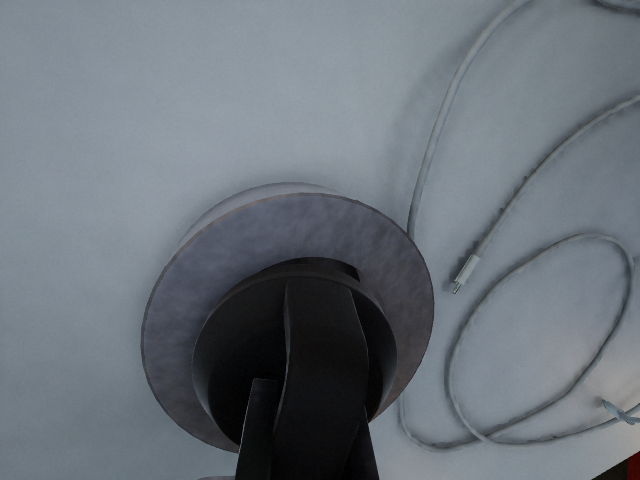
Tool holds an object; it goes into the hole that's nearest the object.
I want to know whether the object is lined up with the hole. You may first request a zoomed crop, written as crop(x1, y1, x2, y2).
crop(90, 140, 430, 480)
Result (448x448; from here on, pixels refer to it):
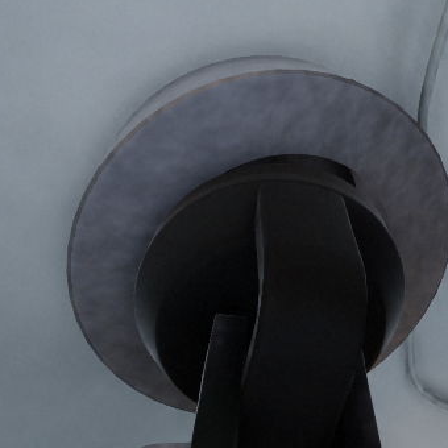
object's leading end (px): x=272, y=276
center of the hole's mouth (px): x=282, y=263
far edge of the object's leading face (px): x=303, y=369
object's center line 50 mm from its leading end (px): x=278, y=431
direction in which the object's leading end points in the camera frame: [-0.09, -0.29, 0.95]
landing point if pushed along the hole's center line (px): x=268, y=263

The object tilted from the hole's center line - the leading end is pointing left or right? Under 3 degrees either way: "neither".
right

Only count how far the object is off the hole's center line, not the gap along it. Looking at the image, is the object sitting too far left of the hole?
Yes

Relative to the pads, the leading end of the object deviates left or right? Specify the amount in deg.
left, 0.3 degrees

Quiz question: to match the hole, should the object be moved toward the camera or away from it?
Away from it

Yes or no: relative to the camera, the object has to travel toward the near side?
No
